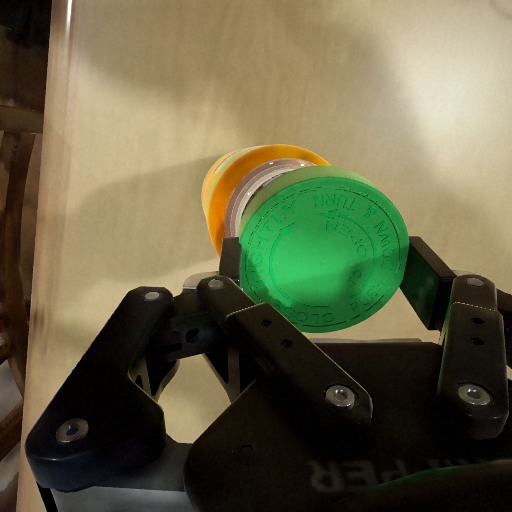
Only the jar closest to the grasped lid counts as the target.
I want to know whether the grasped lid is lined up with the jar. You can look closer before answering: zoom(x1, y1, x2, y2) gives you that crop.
zoom(200, 100, 440, 340)
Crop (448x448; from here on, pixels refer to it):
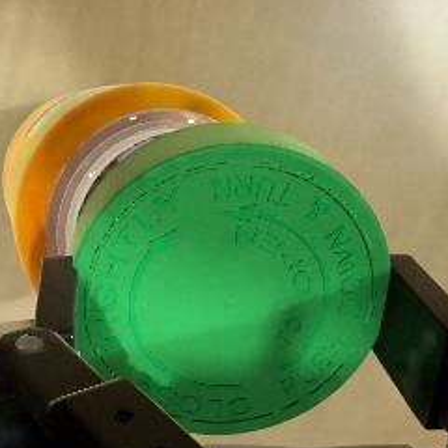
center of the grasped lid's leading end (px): [216, 269]
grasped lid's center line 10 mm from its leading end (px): [223, 287]
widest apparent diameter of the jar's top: 225 px
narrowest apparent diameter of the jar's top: 211 px
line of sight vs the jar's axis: 18°
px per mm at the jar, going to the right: 3.5
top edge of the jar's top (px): [187, 130]
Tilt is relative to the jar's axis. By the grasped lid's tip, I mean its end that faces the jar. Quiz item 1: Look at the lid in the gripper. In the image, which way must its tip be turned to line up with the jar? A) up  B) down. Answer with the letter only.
B
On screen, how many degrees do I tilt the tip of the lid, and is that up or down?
10°, down
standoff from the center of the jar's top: 30 mm
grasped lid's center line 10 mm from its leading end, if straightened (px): [229, 279]
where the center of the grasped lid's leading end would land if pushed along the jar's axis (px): [183, 245]
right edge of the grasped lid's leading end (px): [361, 272]
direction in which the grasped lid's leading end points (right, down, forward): [-0.02, -0.42, 0.91]
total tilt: 13°
